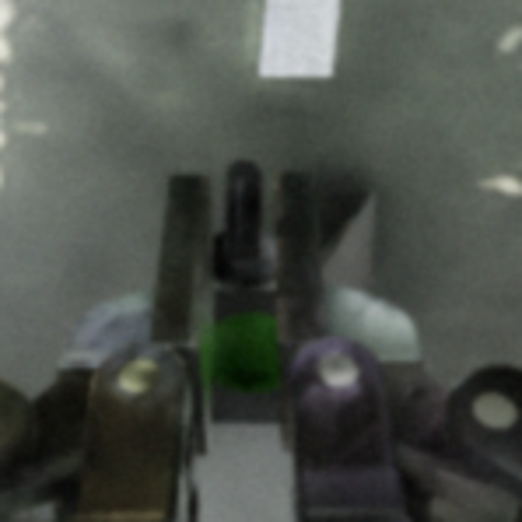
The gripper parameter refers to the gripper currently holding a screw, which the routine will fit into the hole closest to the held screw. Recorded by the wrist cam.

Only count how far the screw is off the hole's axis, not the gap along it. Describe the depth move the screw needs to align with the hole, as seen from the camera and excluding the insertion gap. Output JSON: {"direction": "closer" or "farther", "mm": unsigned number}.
{"direction": "closer", "mm": 2.2}

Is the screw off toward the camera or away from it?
away

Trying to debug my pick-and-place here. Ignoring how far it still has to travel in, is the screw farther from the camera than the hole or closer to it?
Farther

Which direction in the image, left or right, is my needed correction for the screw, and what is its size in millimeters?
Right, 1.6 mm

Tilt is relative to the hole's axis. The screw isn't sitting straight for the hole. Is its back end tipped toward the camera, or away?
Away
